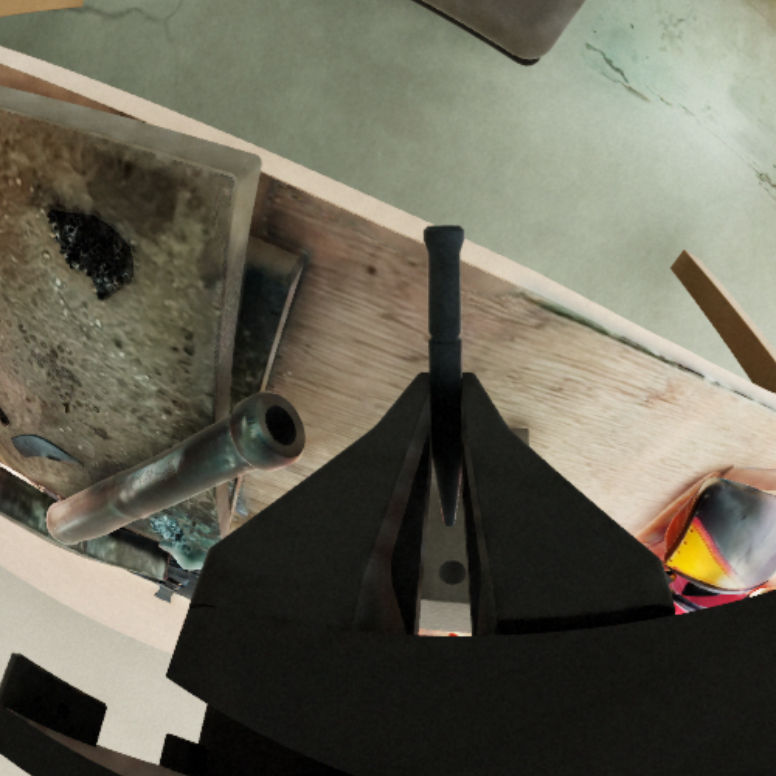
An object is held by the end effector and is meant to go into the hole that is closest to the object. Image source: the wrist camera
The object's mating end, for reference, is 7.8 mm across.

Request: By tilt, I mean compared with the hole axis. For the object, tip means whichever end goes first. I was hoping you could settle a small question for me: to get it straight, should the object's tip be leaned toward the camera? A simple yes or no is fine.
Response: No
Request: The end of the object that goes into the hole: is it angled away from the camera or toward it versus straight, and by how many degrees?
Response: Toward the camera, 21°
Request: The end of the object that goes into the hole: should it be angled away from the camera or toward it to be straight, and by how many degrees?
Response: Away from the camera, 21°
